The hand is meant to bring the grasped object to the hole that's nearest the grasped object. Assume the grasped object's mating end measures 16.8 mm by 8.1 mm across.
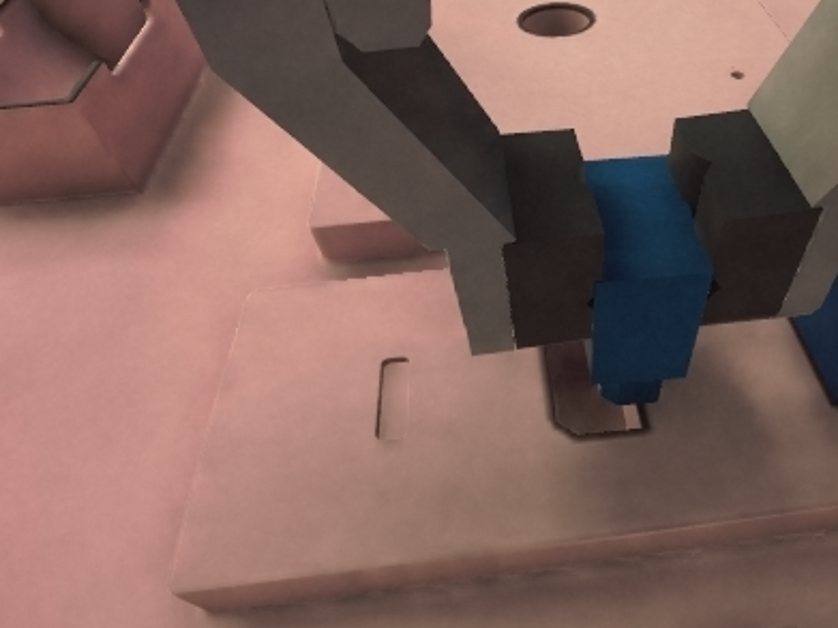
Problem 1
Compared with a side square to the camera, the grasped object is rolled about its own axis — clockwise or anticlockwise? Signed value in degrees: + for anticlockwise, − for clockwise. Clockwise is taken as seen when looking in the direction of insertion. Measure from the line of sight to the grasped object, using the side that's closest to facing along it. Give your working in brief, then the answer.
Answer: Across its bottom, its midline runs from [594, 360] to [647, 356]
Square to the camera, that would run from [594, 356] to [647, 361]
So it's rolled about 13° anticlockwise
So: +13
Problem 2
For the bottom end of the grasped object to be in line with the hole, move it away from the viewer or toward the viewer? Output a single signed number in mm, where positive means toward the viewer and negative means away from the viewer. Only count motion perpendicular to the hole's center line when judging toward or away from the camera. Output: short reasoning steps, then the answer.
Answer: Bottom at [620, 358], hole at [589, 373]
Gap along the axis ≈ 0.2 mm
Pushed straight in, it lands at [620, 359]
Its miss has a component of 15.9 px away from the viewer
Scale that way ≈ 5.41 px/mm
Offset = 15.9 / 5.41 = 2.9 mm
So: +2.9
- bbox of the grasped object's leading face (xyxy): [589, 315, 658, 405]
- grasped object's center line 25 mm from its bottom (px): [635, 215]
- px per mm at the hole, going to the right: 6.9
